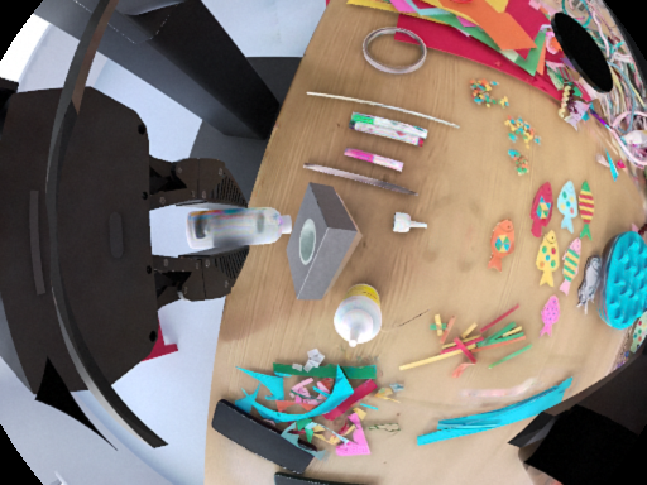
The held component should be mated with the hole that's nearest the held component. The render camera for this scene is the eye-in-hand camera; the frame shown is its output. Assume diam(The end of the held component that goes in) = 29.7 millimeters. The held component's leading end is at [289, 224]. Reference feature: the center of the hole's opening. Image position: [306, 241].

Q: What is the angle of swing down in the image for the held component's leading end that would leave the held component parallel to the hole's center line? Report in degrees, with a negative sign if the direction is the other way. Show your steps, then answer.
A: Leading end at [289, 224]
50 mm back along its center line: [231, 227]
If it were straight, that would be at [231, 217]
The difference has a component of 9.9 px down in the image
At about 1.22 px/mm, that's 9.9 / 1.22 = 8.1 mm
Its tail end leans asin(8.1 / 50) = 9° that way, so its leading end points up in the image
Answer: 9
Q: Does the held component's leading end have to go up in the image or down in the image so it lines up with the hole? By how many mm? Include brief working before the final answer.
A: Leading end at [289, 224], hole at [306, 241]
Gap along the axis ≈ 12.7 mm
Pushed straight in, it lands at [303, 225]
Its miss has a component of 15.3 px up in the image
Scale that way ≈ 1.17 px/mm
Offset = 15.3 / 1.17 = 13.1 mm
Answer: Down, 13.1 mm
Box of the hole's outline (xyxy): [300, 222, 314, 261]
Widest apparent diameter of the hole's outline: 39 px
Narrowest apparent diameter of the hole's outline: 13 px
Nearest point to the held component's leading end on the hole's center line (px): [292, 240]
